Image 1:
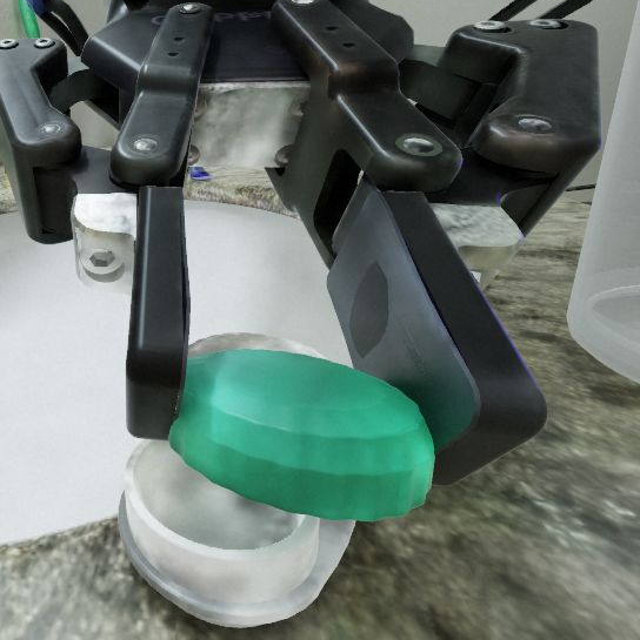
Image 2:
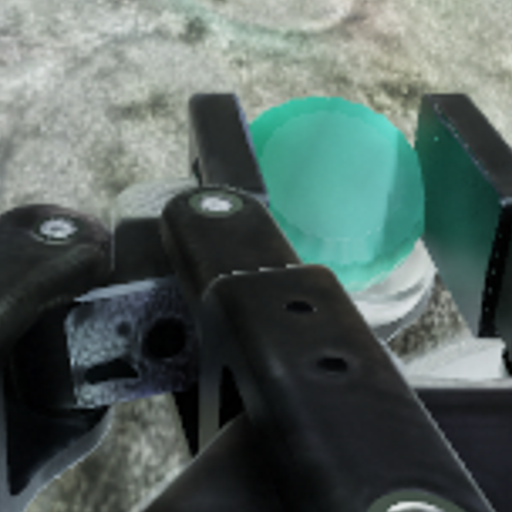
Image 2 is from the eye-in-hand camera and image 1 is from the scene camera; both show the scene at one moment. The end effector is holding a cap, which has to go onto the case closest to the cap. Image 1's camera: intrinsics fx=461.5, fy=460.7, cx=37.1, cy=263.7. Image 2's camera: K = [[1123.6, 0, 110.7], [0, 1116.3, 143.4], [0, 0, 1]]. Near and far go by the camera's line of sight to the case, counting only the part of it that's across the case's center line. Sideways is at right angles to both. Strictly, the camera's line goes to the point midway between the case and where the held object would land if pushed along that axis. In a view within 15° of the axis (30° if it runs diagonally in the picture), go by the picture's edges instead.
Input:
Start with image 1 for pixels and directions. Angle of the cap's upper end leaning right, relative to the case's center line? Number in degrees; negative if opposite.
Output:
3
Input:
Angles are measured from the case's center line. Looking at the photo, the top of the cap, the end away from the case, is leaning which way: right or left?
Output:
right
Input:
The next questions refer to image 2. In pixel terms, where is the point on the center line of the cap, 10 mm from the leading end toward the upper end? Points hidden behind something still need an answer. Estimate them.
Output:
(331, 173)
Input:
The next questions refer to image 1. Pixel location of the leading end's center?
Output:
(281, 444)
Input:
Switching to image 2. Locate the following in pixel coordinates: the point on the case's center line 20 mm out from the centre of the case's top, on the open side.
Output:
(399, 156)
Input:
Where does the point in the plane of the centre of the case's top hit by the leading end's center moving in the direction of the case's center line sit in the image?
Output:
(307, 226)
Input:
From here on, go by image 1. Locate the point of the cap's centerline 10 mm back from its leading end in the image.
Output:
(286, 376)
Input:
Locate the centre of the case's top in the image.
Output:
(215, 478)
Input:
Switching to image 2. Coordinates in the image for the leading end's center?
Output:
(318, 202)
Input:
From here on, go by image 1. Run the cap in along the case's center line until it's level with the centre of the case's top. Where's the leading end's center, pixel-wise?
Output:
(279, 484)
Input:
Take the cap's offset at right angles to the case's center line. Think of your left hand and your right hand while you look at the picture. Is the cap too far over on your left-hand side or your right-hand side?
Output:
It's too far over on the right-hand side.
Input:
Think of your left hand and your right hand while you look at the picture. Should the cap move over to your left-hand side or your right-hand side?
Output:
It should move over to the left-hand side.
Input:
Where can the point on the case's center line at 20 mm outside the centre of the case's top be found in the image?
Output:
(213, 360)
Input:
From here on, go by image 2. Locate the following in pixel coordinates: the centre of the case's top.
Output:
(359, 232)
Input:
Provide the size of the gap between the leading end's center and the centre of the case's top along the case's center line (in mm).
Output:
6.9
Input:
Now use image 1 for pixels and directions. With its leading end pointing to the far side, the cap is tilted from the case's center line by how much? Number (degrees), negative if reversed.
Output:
-11
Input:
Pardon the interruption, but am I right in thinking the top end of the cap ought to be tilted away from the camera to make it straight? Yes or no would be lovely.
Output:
No
